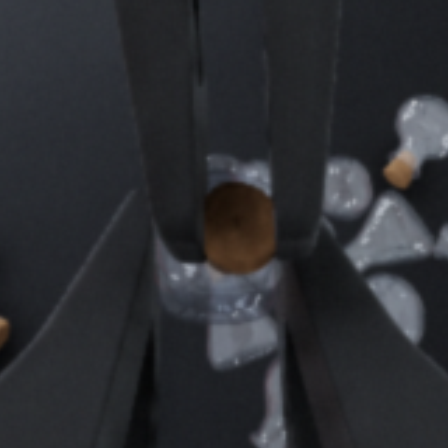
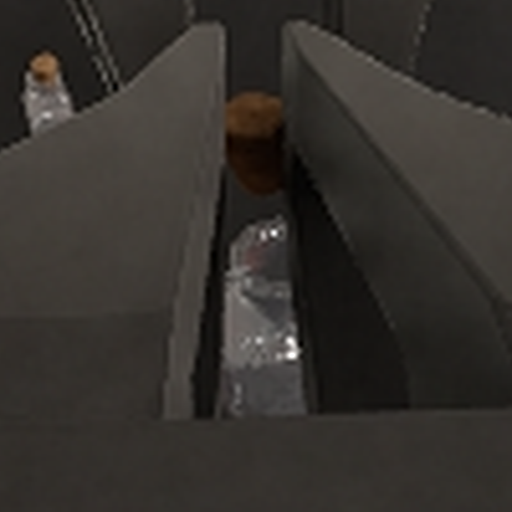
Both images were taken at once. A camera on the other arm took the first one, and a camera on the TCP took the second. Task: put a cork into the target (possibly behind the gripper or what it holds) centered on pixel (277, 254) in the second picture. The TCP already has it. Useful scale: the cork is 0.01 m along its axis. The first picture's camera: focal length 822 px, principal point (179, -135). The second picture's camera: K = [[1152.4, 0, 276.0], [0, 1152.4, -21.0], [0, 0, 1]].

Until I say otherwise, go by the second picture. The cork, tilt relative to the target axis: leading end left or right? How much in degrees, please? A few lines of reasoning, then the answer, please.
Leading end at (264, 183)
10 mm back along its center line: (249, 112)
If it were straight, that would be at (261, 116)
The difference has a component of 11.7 px left
At about 9.67 px/mm, that's 11.7 / 9.67 = 1.2 mm
Its tail end leans asin(1.2 / 10) = 7° that way, so its leading end points right
Answer: 7° right
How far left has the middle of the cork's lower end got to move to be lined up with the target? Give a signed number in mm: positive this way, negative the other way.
-1.1
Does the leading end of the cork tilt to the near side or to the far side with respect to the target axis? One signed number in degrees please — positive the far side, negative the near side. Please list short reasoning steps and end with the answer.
If it were straight, the cork would be seen about 43° from end-on
It's seen about 48° from end-on
Its tail end leans 48 - 43 = 5° to the far side, so its leading end points to the near side
Answer: -5
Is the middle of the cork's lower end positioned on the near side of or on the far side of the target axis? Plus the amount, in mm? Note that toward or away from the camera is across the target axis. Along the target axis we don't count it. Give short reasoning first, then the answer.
The second picture: leading end at (264, 183), target at (277, 254)
The first picture: leading end at (228, 247), target at (217, 197)
Let g be the gap along the axis, d the offset away from the second picture's camera, and s the offset to the right in the second picture
s ≈ -1.1 mm
In the second picture it looks 7.5 mm out along the axis: 0.64 g + 0.77 d + 0.01 s = 7.5
In the first picture it looks -4.7 mm out along the axis: 0.35 g - 0.94 d = -4.7
Solving: g = 4.0 mm, d = 6.5 mm
Answer: 6.5 mm to the far side
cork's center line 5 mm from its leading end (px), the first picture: (235, 234)
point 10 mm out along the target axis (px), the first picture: (217, 159)
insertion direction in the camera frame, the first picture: [0.03, 0.68, 0.74]
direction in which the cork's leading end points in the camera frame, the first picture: [-0.09, 0.61, 0.79]
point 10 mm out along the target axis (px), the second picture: (275, 189)
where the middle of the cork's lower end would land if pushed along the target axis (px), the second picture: (265, 208)
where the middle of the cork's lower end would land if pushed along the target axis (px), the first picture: (227, 260)
